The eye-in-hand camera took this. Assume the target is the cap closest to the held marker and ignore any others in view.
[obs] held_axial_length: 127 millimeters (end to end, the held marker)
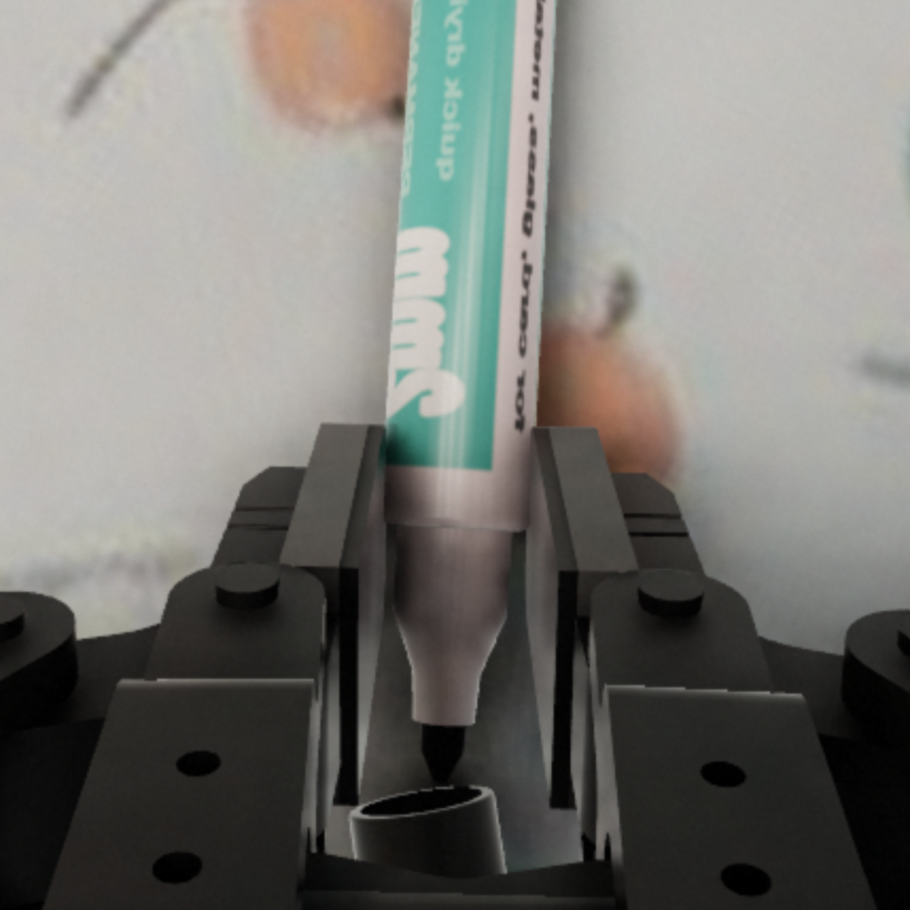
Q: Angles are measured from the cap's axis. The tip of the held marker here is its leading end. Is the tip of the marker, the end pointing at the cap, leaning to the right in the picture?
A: No
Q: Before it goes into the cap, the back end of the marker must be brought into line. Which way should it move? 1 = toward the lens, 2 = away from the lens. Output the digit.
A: 2
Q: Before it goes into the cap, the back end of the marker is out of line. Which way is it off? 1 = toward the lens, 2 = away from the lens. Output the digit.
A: 1
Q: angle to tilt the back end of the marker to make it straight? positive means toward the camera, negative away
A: -3°
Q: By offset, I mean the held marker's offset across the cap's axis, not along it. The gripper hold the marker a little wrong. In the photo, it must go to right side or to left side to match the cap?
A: Left side
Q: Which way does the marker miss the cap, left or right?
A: right
